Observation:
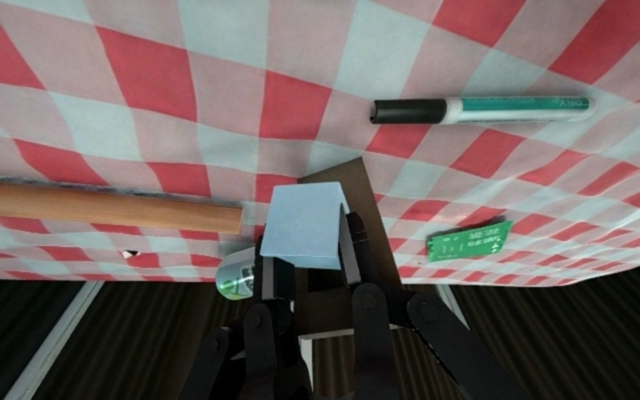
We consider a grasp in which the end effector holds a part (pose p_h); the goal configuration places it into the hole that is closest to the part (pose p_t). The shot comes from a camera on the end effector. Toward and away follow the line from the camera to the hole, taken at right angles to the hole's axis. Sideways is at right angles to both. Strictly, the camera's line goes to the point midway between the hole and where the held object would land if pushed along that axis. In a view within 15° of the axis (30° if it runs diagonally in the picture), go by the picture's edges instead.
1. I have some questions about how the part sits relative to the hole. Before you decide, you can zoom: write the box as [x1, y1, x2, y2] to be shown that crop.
[270, 160, 430, 320]
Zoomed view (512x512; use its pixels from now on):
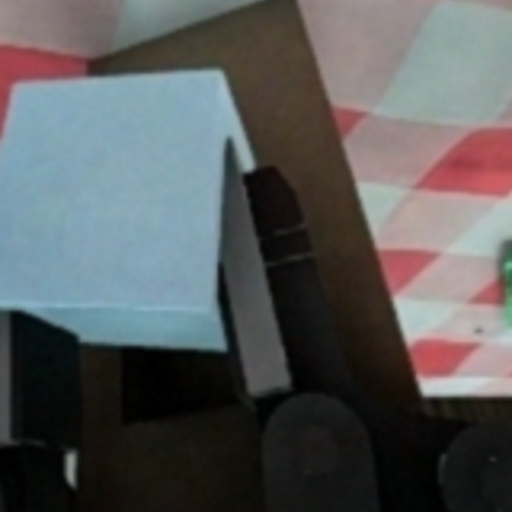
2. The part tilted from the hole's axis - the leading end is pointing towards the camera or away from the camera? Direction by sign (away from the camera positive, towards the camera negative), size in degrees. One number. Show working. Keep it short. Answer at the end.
If it were straight, the part would be seen about 36° from end-on
It's seen about 22° from end-on
Its rear end leans 36 - 22 = 14° towards the camera, so its leading end points away from the camera
So: 14
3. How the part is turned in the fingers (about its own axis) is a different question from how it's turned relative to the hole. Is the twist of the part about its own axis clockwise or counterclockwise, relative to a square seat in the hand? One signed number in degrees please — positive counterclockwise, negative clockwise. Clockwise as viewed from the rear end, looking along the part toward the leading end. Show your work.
Across its leading end, its midline runs from [153, 347] to [169, 163]
Square in the fingers, that would run from [176, 345] to [148, 166]
So it's rolled about 14° clockwise
So: -14
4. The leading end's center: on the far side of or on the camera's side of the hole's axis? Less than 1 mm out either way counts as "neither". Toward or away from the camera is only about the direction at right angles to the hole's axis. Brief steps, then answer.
Leading end at [161, 249], hole at [213, 298]
Gap along the axis ≈ 8.5 mm
Pushed straight in, it lands at [178, 269]
Its miss has a component of 45.2 px away from the camera
Scale that way ≈ 4.43 px/mm
Offset = 45.2 / 4.43 = 10.2 mm
So: far side
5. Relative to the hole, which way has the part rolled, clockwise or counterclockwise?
clockwise
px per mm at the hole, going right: 5.3
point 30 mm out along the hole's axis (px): [151, 219]
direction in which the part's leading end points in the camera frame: [0.26, 0.44, 0.86]
